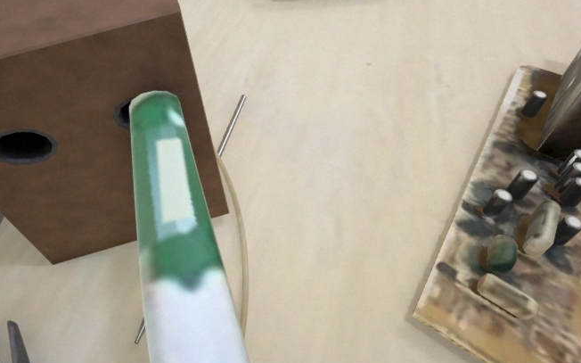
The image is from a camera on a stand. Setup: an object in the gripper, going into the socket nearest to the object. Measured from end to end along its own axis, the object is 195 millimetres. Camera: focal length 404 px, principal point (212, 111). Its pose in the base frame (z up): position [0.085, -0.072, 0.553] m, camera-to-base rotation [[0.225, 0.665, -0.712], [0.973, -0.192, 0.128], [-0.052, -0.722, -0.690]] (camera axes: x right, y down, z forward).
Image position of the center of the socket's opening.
(146, 113)
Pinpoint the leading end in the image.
(154, 104)
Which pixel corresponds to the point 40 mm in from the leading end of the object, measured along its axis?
(188, 292)
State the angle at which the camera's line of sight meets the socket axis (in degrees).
43°
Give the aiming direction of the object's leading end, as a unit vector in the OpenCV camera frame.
[-0.22, -0.75, 0.62]
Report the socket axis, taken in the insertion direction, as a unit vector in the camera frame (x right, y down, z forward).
[-0.22, -0.66, 0.71]
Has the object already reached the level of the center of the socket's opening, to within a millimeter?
No
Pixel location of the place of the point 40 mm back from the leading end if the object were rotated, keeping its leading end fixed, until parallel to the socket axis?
(187, 280)
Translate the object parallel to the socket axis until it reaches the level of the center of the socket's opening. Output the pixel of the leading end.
(151, 85)
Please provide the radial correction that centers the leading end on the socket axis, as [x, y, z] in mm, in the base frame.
[0.0, -2.5, -8.4]
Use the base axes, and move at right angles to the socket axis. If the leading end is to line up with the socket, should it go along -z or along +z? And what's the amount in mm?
-z, 8.4 mm
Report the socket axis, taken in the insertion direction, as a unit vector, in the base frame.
[-1.00, 0.00, 0.00]
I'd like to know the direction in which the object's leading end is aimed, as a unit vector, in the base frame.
[-0.99, 0.01, 0.12]
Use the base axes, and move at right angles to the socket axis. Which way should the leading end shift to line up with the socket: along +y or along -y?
-y
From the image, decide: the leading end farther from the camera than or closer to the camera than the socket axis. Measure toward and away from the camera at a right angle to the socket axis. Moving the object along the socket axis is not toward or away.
Closer
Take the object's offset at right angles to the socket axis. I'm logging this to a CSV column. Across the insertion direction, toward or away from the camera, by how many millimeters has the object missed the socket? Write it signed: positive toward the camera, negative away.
8.5
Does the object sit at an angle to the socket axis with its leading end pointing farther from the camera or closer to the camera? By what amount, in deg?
Closer, 7°
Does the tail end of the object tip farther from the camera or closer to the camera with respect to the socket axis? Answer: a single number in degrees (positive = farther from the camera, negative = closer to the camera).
7
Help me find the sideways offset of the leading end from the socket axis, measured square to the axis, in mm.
8.8 mm
